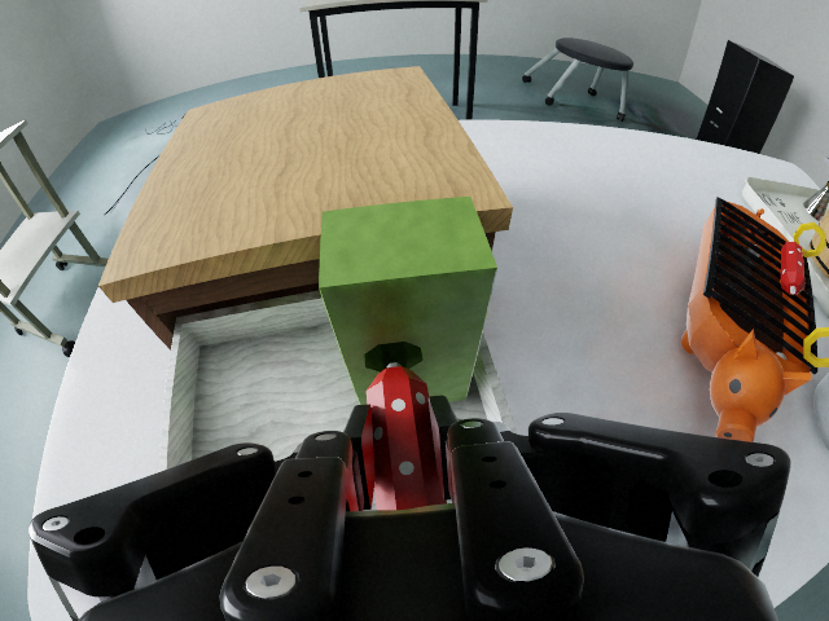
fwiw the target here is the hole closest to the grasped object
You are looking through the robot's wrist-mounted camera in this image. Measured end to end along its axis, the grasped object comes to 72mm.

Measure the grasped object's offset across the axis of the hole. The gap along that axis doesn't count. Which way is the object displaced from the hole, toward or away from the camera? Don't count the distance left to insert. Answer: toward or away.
away

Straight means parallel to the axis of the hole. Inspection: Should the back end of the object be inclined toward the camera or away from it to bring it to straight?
The back end should be inclined 3° away from the camera.
